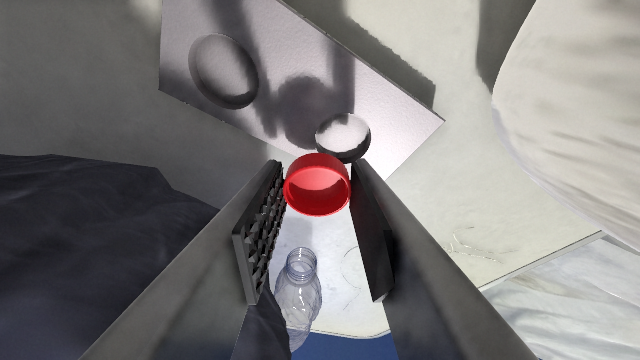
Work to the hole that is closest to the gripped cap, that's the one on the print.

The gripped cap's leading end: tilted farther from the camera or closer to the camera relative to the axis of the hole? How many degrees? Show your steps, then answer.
If it were straight, the gripped cap would be seen about 38° from end-on
It's seen about 38° from end-on
Its rear end leans 38 - 38 = 0°
Final answer: 0°
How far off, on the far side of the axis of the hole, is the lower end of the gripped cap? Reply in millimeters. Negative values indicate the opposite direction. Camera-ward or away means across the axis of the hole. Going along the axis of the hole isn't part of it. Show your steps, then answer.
Leading end at (317, 178), hole at (342, 141)
Gap along the axis ≈ 23.3 mm
Pushed straight in, it lands at (318, 153)
Its miss has a component of 11.9 px farther from the camera
Scale that way ≈ 1.56 px/mm
Offset = 11.9 / 1.56 = 7.6 mm
Final answer: 7.6
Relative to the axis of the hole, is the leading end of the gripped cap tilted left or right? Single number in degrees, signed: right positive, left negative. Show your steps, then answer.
Leading end at (317, 178)
10 mm back along its center line: (317, 192)
If it were straight, that would be at (316, 192)
The difference has a component of 0.3 px right
At about 2.22 px/mm, that's 0.3 / 2.22 = 0.1 mm
Its rear end leans asin(0.1 / 10) = 1° that way, so its leading end points left
Final answer: -1
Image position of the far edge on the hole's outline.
(342, 164)
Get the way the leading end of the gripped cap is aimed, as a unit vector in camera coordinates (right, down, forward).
[0.01, -0.62, 0.79]
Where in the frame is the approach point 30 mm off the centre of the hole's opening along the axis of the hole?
(347, 173)
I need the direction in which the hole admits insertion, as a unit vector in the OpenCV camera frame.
[0.03, -0.62, 0.78]
